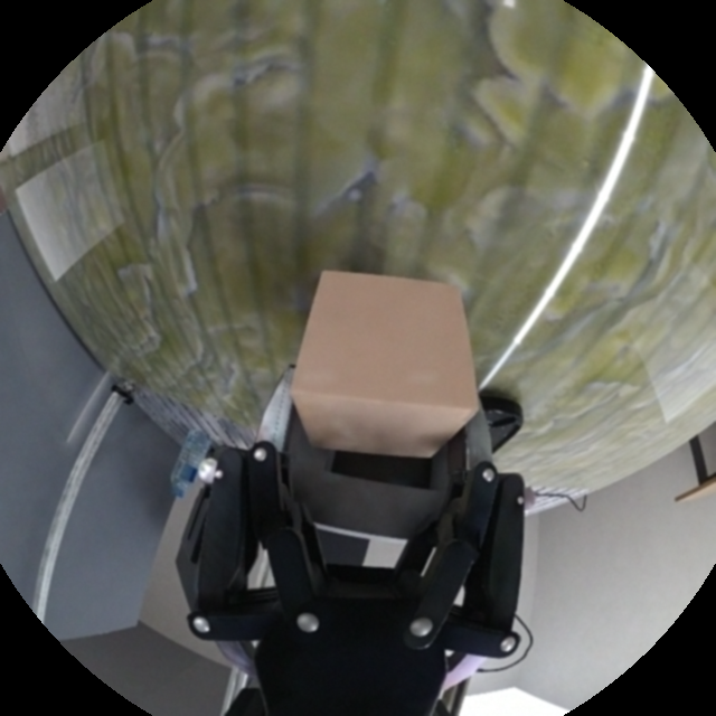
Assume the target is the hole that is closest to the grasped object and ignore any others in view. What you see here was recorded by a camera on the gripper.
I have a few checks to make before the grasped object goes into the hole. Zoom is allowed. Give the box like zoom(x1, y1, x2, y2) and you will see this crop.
zoom(150, 240, 480, 570)
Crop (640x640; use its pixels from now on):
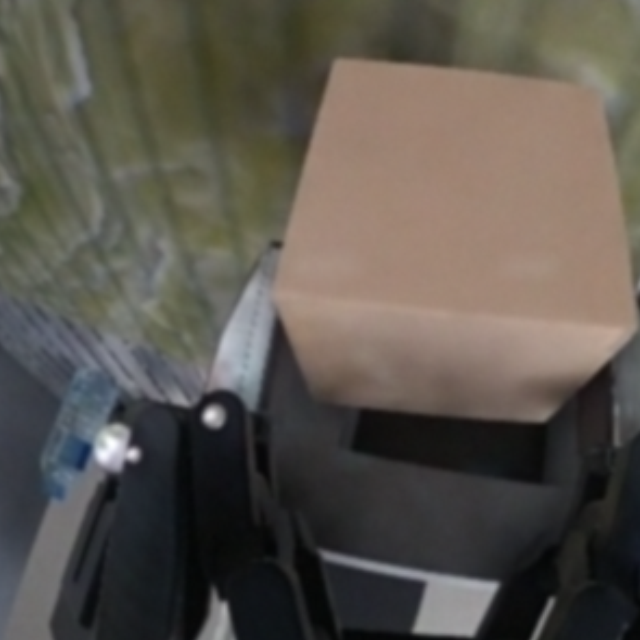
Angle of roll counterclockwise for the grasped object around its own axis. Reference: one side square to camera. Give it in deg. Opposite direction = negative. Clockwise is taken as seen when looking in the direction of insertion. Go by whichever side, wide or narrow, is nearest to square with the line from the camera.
7
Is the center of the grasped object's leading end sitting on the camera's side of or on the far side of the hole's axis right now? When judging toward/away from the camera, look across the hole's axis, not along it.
far side
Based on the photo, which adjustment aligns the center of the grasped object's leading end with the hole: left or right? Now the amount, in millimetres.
right, 14.3 mm
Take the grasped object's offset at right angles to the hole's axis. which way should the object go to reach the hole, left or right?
right
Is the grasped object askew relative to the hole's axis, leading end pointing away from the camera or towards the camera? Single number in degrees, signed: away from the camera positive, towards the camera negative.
5
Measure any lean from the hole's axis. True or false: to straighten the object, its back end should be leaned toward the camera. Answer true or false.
false
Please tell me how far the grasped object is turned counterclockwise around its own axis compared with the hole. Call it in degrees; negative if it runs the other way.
6
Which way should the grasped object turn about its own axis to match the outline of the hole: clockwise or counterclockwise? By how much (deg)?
clockwise, 6°
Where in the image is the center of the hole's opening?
(475, 365)
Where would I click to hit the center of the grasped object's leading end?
(437, 311)
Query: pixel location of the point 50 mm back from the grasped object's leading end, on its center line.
(460, 204)
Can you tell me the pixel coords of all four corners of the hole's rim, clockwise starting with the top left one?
(387, 255), (585, 292), (577, 489), (336, 447)
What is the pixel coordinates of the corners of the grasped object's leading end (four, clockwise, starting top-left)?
(345, 213), (540, 233), (544, 423), (311, 401)
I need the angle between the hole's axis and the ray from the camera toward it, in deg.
26°
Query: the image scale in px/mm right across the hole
3.6
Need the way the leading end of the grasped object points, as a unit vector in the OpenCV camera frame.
[-0.04, 0.56, 0.83]
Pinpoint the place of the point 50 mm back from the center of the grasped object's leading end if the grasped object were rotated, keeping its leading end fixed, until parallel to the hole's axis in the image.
(462, 189)
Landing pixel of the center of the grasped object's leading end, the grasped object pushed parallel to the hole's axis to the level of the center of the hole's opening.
(436, 319)
